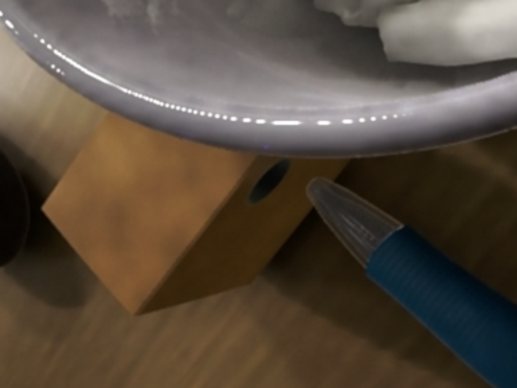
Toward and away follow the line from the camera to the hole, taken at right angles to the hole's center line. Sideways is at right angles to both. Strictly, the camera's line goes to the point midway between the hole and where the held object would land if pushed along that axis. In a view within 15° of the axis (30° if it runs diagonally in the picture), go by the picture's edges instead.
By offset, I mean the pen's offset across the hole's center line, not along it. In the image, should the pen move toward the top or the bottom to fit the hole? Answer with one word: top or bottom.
bottom
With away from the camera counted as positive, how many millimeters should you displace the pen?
-1.8 mm
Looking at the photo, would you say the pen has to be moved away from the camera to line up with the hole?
No
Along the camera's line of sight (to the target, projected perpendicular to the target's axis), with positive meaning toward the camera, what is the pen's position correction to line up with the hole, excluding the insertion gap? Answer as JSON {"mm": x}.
{"mm": 1.8}
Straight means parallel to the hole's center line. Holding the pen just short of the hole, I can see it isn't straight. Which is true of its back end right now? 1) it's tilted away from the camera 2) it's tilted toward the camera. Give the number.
2
